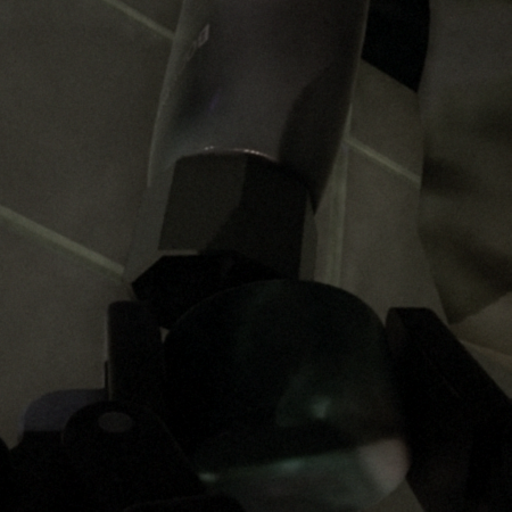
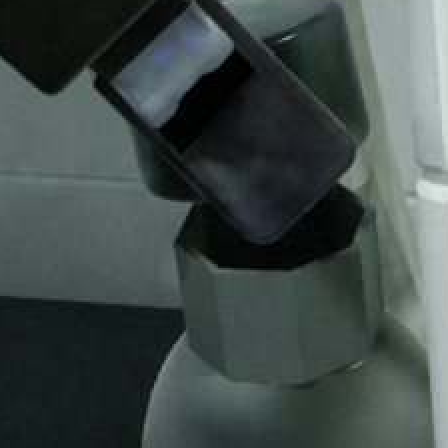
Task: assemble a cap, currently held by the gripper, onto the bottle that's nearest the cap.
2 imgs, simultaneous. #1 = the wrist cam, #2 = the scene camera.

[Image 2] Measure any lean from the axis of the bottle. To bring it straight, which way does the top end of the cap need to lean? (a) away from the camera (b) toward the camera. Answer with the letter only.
b

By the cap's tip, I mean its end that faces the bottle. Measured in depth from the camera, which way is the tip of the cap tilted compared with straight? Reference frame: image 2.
Toward the camera

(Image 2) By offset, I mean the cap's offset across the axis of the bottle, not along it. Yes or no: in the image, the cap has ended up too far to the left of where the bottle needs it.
Yes

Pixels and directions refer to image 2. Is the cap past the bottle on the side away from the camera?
Yes

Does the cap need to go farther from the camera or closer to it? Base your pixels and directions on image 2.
Closer to the camera, by 9.4 mm.

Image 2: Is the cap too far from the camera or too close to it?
Too far from the camera, by 9.4 mm.

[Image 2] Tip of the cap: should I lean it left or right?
Left.

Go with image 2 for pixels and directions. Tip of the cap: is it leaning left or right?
Right.

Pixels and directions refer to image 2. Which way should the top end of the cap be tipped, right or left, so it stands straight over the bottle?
It should be tipped right.
